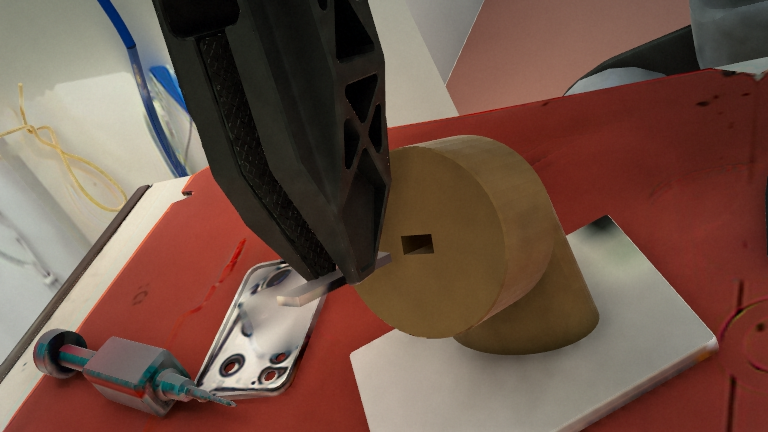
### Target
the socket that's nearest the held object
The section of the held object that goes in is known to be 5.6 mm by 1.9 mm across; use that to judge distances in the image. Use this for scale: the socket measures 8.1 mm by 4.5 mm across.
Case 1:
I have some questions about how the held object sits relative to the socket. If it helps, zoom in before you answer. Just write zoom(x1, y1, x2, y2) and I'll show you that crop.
zoom(270, 160, 470, 360)
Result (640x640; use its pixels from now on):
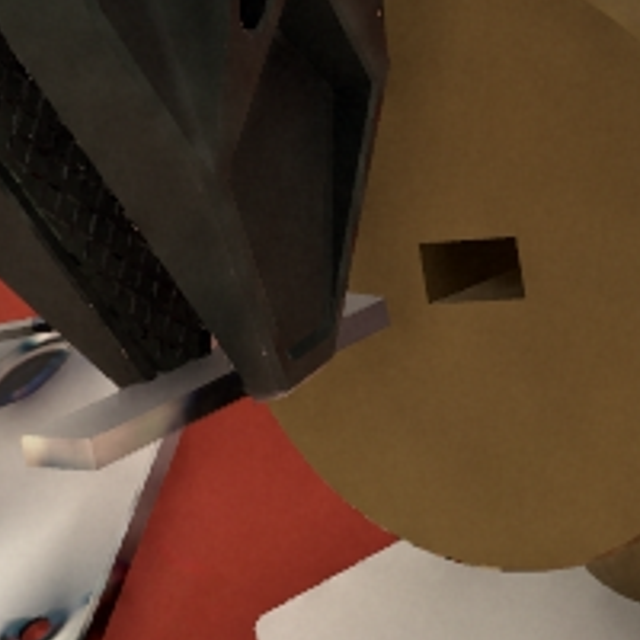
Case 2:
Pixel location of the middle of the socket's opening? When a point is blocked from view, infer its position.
(471,270)
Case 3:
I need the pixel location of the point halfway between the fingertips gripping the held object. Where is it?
(217,393)
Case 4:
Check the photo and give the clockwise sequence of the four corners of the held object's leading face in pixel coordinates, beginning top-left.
(338,291), (393,290), (398,318), (343,318)
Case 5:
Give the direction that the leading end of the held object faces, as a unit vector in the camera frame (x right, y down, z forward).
[0.59, -0.24, 0.77]
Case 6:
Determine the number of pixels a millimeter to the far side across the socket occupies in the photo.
11.8
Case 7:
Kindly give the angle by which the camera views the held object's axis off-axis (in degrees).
40.7
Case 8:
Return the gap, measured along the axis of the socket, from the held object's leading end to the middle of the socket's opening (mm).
14
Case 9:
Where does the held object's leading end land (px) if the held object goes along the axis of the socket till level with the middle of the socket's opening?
(473,263)
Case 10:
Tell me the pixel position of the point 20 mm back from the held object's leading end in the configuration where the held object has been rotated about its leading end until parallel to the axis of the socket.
(188,375)
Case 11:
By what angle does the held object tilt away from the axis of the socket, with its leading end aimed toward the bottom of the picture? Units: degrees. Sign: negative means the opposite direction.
-2.4
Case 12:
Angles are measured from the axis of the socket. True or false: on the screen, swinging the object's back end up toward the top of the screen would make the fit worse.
False
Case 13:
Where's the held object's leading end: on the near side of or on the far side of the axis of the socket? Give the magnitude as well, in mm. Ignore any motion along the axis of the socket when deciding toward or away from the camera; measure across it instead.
0 mm
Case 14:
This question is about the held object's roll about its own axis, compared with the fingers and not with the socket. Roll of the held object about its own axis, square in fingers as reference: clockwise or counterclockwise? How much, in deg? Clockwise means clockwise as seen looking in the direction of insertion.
1.8 degrees clockwise
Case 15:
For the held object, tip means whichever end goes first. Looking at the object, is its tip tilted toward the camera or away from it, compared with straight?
toward
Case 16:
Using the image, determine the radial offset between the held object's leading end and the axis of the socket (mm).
1
